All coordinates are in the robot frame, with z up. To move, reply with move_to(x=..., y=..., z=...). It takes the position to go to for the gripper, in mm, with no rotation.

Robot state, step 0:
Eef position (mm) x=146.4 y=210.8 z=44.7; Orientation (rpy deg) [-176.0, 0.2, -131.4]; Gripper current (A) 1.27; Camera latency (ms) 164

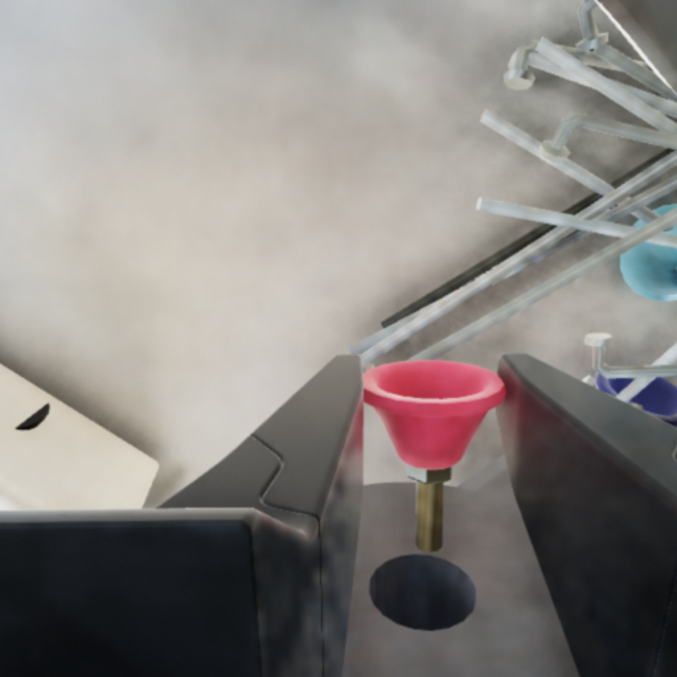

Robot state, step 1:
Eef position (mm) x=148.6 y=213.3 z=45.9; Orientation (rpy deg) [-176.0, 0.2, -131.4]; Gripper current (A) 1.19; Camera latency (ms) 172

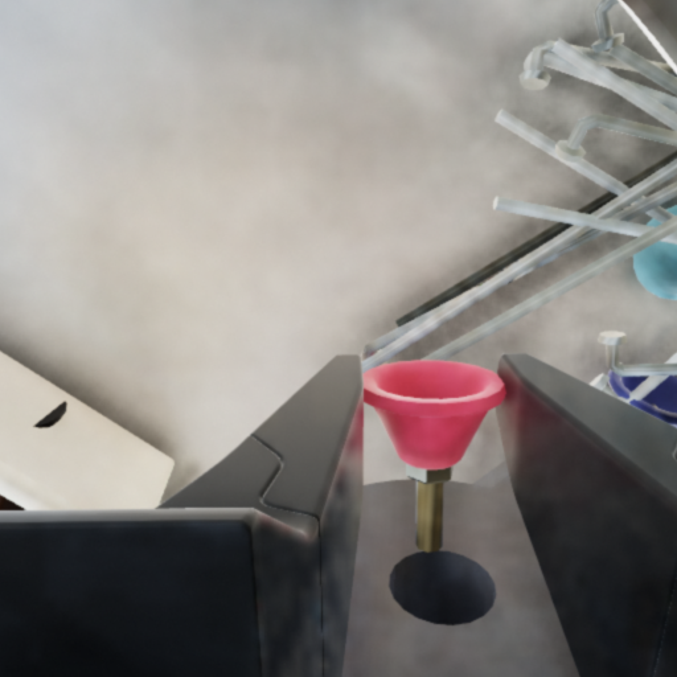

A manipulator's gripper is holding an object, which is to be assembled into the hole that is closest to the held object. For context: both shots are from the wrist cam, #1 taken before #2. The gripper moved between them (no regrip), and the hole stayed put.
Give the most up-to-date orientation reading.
[-176.0, 0.2, -131.4]
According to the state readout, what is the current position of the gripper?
x=148.6 y=213.3 z=45.9
